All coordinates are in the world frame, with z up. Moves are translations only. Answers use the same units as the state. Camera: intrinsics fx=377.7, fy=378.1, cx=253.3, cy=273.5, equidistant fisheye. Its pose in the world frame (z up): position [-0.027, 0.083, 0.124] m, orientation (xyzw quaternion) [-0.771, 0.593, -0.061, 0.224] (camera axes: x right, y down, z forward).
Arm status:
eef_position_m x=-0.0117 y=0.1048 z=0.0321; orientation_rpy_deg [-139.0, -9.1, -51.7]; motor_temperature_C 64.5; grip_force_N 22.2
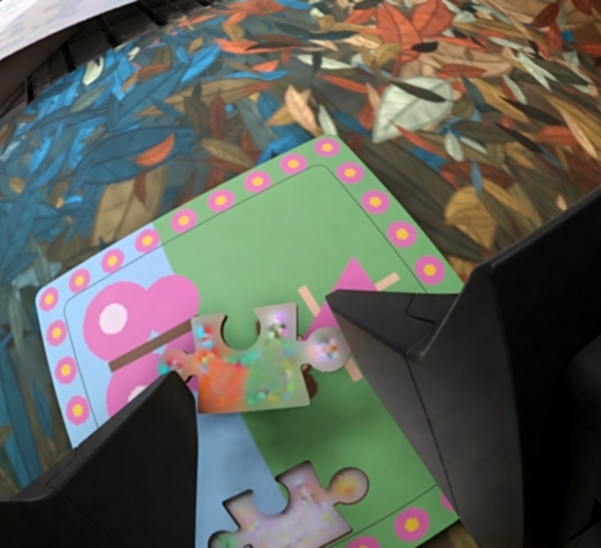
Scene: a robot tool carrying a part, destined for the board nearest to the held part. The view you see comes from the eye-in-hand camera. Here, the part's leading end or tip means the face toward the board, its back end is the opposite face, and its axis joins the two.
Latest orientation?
[-139.0, -9.1, -51.7]

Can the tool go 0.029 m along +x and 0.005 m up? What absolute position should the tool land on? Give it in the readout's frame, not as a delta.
x=0.0173 y=0.1048 z=0.0371
